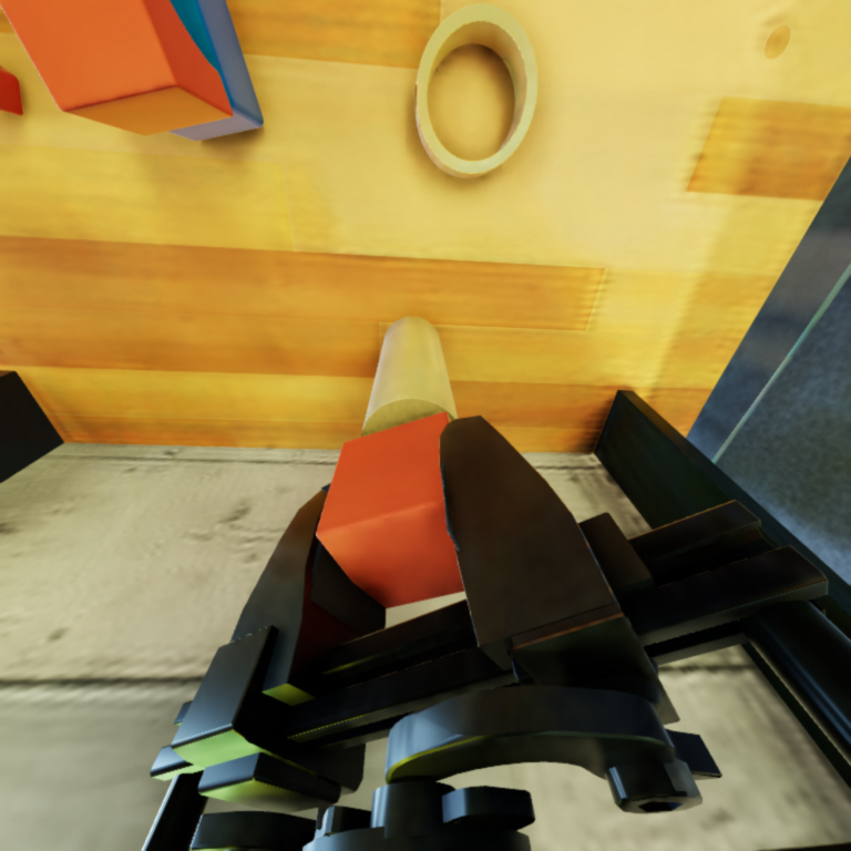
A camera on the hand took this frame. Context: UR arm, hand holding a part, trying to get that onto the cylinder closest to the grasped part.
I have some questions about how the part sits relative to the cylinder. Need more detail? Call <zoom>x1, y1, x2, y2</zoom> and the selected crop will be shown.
<zoom>310, 350, 570, 610</zoom>
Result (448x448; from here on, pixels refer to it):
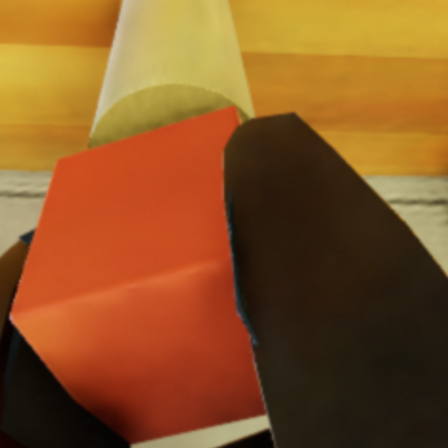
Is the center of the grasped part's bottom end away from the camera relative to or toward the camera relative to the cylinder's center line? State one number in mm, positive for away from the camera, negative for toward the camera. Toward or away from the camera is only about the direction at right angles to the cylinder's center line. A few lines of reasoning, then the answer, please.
Leading end at (176, 201), cylinder at (175, 160)
Gap along the axis ≈ 4.7 mm
Pushed straight on, it lands at (176, 184)
Its miss has a component of 24.1 px away from the camera
Scale that way ≈ 4.71 px/mm
Offset = 24.1 / 4.71 = 5.1 mm
Answer: 5.1
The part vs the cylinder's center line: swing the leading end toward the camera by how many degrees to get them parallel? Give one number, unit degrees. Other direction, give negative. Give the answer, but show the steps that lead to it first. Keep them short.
Leading end at (176, 201)
30 mm back along its center line: (176, 361)
If it were straight, that would be at (176, 362)
The difference has a component of 1.5 px toward the camera
At about 5.17 px/mm, that's 1.5 / 5.17 = 0.3 mm
Its back end leans asin(0.3 / 30) = 1° that way, so its leading end points away from the camera
Answer: 1
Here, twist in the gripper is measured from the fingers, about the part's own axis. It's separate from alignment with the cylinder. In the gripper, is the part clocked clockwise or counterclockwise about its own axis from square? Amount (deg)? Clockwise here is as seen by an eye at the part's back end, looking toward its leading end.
13 degrees clockwise
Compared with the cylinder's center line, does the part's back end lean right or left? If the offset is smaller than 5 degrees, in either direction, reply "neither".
neither
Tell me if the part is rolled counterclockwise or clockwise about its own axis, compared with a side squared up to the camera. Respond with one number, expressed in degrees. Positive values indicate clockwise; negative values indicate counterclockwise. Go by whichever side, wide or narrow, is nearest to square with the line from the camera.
-20
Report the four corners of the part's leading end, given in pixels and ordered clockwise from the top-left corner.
(55, 157), (235, 102), (283, 241), (128, 282)
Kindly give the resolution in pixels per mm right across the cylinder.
6.0
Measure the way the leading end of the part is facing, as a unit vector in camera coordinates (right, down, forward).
[-0.03, -0.53, 0.85]
